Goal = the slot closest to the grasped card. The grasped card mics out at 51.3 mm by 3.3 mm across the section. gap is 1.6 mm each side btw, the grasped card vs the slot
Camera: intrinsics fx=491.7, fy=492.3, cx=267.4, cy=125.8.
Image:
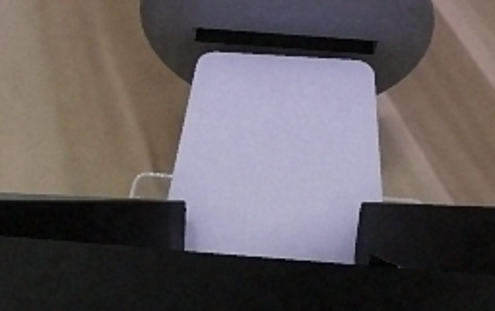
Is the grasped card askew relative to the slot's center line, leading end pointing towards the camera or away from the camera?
Away

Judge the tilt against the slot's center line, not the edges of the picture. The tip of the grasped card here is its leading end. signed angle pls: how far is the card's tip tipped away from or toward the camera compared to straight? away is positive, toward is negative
+7°

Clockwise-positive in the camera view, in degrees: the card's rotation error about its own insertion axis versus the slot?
-2°

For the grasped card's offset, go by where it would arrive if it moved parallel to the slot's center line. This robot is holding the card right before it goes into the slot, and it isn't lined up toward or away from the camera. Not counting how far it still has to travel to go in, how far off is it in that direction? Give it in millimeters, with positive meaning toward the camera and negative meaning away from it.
-2.2 mm
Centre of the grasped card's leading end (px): (285, 60)
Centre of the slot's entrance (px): (284, 41)
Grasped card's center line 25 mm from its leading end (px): (280, 128)
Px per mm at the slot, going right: 3.3
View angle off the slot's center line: 51°
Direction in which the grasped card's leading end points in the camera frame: [0.08, -0.81, 0.58]
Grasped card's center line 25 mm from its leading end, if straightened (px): (280, 134)
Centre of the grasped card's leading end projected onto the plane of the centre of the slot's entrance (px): (286, 46)
